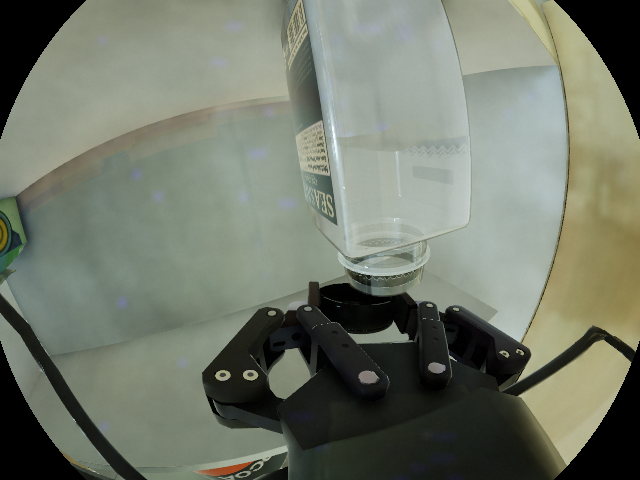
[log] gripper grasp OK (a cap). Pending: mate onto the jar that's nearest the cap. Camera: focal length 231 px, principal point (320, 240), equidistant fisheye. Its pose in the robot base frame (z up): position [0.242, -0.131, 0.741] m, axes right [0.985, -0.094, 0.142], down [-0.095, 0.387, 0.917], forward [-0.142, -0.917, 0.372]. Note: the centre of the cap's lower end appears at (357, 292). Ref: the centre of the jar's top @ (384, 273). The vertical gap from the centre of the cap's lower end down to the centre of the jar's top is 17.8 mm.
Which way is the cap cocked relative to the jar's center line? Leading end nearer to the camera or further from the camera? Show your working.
Leading end at (357, 292)
10 mm back along its center line: (355, 305)
If it were straight, that would be at (357, 303)
The difference has a component of 3.0 px nearer to the camera
At about 0.88 px/mm, that's 3.0 / 0.88 = 3.4 mm
Its back end leans asin(3.4 / 10) = 20° that way, so its leading end points further from the camera
So: further
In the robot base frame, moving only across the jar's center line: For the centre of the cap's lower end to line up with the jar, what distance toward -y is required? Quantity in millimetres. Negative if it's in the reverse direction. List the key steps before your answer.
Move to the right ≈ 18.6 mm, along [1.00, 0.07, 0.00]
Move further from the camera ≈ -5.8 mm, along [0.07, -1.00, 0.00]
y: 18.6 × 0.07 + -5.8 × -1.0 = 7.1 mm
So: -7.1
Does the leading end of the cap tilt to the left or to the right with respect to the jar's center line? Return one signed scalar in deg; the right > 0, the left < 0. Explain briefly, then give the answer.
Leading end at (357, 292)
10 mm back along its center line: (355, 305)
If it were straight, that would be at (357, 303)
The difference has a component of 1.8 px to the left
At about 1.41 px/mm, that's 1.8 / 1.41 = 1.3 mm
Its back end leans asin(1.3 / 10) = 7° that way, so its leading end points to the right
So: 7
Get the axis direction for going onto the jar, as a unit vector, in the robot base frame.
[0.00, 0.00, -1.00]
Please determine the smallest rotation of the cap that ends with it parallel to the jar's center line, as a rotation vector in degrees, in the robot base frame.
[20, 9, 0]
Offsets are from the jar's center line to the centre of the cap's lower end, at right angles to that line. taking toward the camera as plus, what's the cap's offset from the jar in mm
-5.8 mm
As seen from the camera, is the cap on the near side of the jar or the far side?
far
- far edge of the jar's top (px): (381, 255)
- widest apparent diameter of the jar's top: 77 px
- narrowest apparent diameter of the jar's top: 41 px
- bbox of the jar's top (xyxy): [346, 255, 422, 296]
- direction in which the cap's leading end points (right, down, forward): [0.05, -1.00, -0.06]
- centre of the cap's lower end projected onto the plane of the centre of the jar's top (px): (355, 270)
